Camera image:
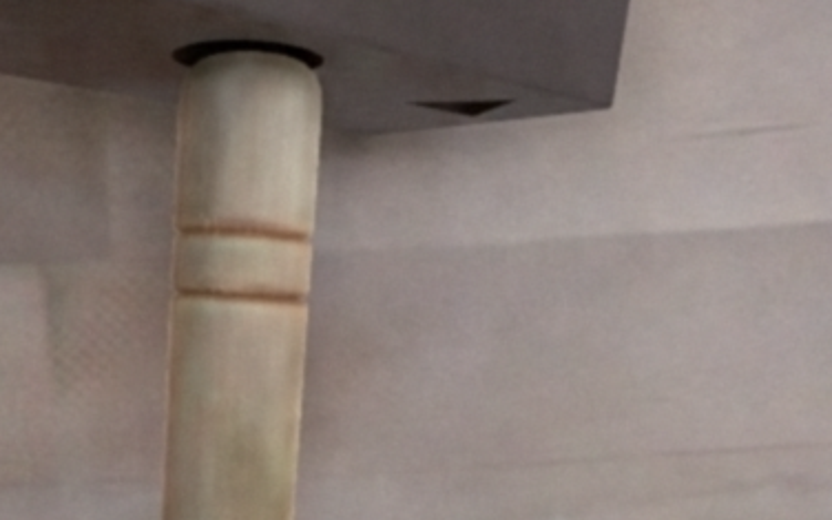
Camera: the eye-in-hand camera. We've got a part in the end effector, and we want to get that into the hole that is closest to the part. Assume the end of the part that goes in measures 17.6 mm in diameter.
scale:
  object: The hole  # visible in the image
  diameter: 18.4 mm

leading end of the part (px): (251, 63)
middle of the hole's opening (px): (247, 59)
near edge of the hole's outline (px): (248, 39)
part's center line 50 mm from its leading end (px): (231, 472)
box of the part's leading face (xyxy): [187, 42, 315, 82]
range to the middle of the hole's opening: 10.3 cm
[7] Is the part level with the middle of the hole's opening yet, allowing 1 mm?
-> yes
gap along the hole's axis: 0 mm
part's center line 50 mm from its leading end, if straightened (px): (225, 464)
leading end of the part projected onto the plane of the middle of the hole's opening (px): (251, 59)
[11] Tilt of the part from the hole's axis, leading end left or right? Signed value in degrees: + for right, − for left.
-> -1
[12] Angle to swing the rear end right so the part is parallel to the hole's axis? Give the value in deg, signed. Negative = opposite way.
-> -1
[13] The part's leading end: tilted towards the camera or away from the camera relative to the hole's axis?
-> away
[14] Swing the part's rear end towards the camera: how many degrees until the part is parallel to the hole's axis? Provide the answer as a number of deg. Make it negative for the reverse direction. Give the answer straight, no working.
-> -5
